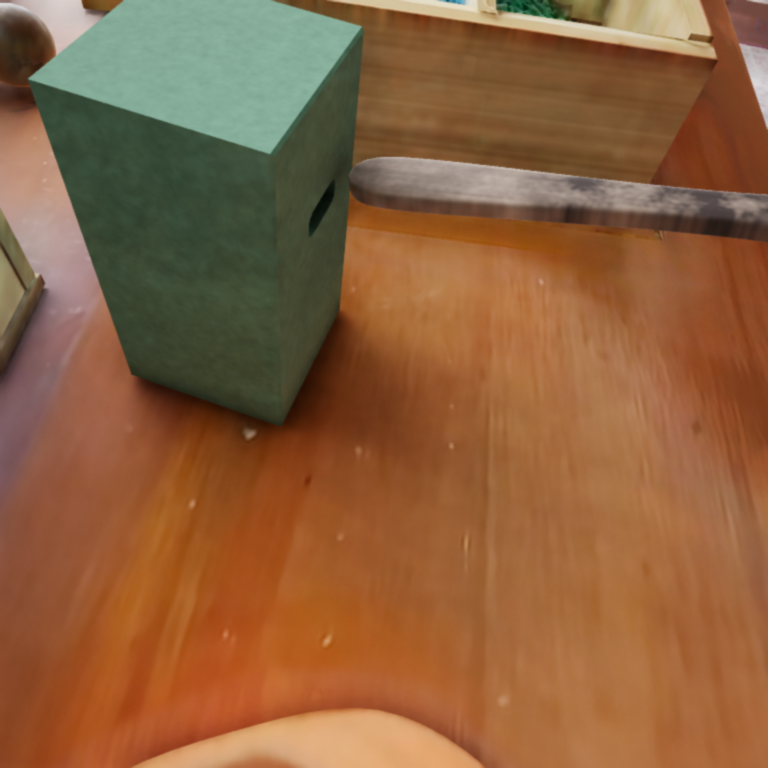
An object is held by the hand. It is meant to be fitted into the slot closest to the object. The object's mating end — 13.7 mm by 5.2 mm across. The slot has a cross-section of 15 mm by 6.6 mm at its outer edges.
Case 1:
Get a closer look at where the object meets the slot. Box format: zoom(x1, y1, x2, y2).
zoom(240, 10, 580, 350)
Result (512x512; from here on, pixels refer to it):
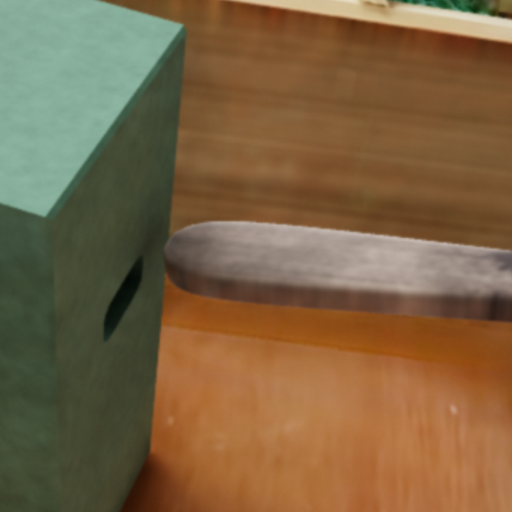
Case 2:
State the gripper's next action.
Tilt the object's rear end 10.3° toward the bottom of the picture and 9.0° further from the camera, pivoting on its leading end. Move the object 7.6 mm toward the bottom of the picture and 5.2 mm nearer to the camera. Then guide it straight in.
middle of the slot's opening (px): [123, 297]
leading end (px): [168, 253]
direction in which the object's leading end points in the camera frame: [-0.94, -0.18, 0.28]
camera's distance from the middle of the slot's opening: 14.5 cm
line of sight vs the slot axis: 75.4°
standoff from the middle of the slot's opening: 3.2 mm
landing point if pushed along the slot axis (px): [146, 247]
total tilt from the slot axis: 13.7°
